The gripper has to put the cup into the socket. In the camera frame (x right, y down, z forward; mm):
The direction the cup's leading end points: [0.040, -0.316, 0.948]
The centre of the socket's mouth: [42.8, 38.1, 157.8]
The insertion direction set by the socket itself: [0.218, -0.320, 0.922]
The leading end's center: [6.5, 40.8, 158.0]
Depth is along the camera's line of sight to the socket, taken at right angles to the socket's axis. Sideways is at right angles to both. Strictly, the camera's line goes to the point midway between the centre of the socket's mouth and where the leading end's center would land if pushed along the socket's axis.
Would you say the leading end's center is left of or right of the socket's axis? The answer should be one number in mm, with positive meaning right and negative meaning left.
-35.0
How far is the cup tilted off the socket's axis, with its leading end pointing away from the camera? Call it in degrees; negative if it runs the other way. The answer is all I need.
1
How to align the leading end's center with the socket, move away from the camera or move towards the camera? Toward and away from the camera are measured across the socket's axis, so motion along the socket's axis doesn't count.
towards
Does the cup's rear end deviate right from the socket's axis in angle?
yes
